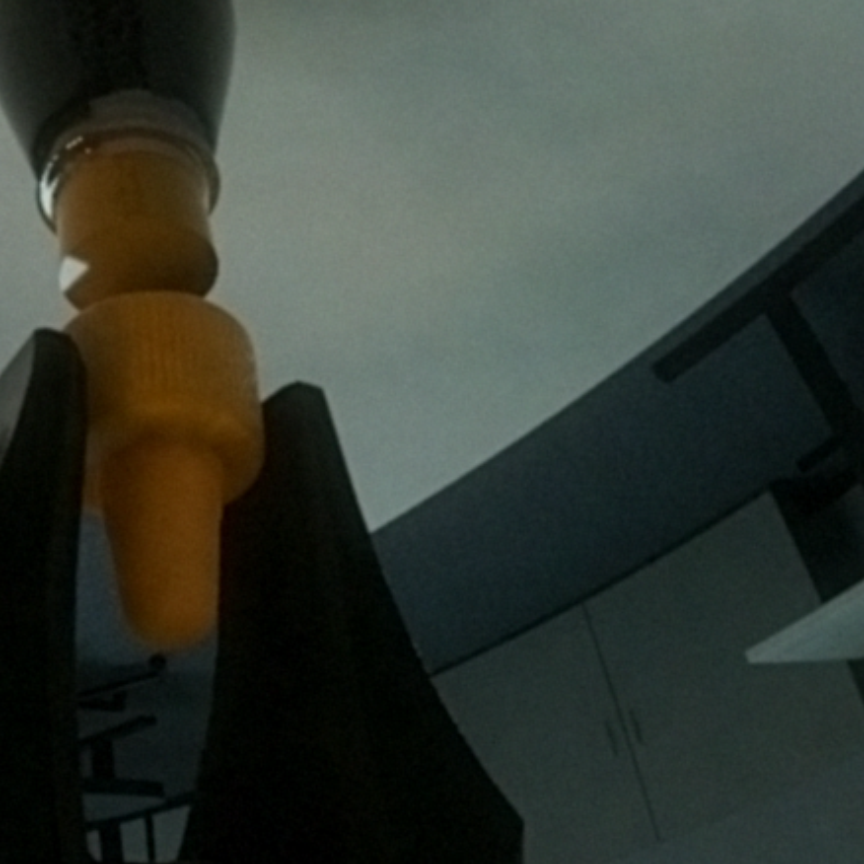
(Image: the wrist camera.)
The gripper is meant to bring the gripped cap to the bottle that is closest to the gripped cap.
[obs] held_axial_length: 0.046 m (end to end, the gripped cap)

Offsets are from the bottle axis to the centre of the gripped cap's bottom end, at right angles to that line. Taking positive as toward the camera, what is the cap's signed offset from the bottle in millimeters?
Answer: -4.5 mm
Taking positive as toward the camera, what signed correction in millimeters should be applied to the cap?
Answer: +4.5 mm
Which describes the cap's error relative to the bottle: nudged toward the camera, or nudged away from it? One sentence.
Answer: It's nudged away from the camera.
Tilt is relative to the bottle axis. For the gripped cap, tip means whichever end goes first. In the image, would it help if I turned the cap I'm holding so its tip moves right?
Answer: No
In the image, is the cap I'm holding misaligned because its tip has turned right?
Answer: Yes
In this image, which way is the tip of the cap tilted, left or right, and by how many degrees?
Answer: Right, 2 degrees
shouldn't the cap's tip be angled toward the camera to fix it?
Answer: yes
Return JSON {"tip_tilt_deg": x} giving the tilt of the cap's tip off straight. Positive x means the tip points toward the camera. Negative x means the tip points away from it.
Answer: {"tip_tilt_deg": -4}
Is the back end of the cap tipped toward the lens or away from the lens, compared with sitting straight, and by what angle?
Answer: Toward the lens, 4°
